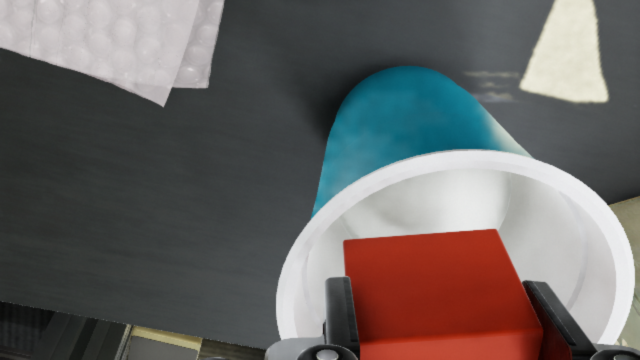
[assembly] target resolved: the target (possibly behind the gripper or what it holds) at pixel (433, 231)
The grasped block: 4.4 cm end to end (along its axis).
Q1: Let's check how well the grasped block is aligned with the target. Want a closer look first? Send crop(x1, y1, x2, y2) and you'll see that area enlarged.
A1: crop(310, 100, 570, 360)
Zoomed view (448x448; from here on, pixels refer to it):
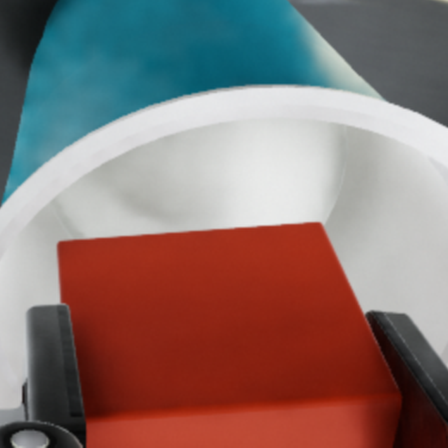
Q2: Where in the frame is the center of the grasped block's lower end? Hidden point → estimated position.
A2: [190, 335]
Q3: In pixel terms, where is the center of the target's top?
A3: [212, 226]
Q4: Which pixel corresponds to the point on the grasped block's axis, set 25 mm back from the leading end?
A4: [213, 435]
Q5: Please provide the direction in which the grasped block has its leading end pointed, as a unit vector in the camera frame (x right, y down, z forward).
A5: [-0.01, -0.46, 0.89]
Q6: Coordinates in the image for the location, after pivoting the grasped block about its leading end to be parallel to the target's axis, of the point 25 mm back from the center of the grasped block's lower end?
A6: [213, 438]
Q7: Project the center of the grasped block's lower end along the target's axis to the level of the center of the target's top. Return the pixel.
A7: [168, 234]
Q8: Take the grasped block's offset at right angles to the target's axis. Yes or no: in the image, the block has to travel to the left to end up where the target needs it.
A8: No
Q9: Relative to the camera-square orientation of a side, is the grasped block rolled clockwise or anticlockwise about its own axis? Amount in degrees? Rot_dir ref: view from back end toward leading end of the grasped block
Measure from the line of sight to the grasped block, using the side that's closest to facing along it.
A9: Clockwise, 9°
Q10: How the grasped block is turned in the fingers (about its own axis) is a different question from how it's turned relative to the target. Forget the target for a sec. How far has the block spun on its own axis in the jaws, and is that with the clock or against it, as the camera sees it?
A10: 6 degrees against the clock
